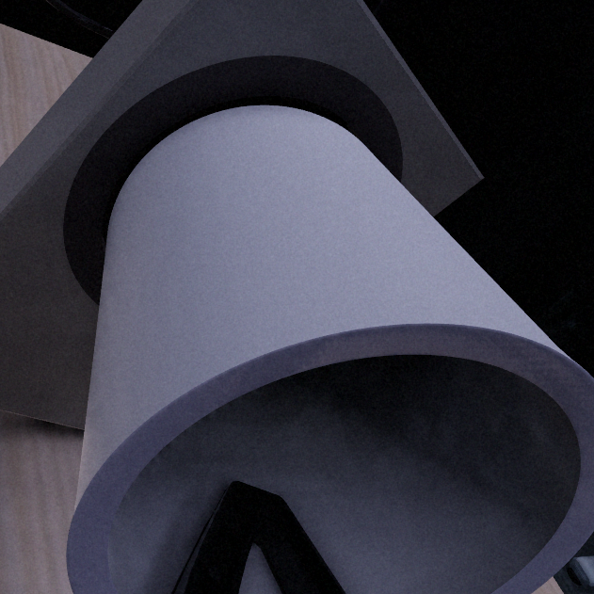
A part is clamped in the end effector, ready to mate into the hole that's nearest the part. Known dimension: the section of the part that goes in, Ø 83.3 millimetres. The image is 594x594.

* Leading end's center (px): (255, 252)
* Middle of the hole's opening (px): (242, 224)
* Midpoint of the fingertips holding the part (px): (248, 518)
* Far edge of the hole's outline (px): (277, 300)
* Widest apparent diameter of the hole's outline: 281 px
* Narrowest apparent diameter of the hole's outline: 203 px
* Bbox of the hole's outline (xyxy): [102, 96, 371, 316]
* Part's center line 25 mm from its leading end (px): (271, 300)
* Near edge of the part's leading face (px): (197, 118)
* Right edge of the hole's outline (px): (369, 165)
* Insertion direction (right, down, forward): [-0.30, -0.73, 0.62]
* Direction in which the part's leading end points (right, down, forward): [-0.14, -0.56, 0.82]
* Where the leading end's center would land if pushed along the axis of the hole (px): (236, 209)
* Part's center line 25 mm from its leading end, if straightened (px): (285, 317)
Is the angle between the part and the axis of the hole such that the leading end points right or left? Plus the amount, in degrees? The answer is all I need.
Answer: 3.2 degrees right
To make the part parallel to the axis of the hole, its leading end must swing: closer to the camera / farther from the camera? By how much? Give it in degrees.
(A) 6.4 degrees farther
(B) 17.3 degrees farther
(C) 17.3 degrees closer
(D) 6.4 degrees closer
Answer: C
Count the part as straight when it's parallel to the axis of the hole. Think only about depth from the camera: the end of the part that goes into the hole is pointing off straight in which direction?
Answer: Away from the camera
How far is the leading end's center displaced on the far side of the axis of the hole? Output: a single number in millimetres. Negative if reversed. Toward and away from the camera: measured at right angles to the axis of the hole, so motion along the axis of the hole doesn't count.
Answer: -7.0
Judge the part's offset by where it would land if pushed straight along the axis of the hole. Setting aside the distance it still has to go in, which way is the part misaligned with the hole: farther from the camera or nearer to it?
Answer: Nearer
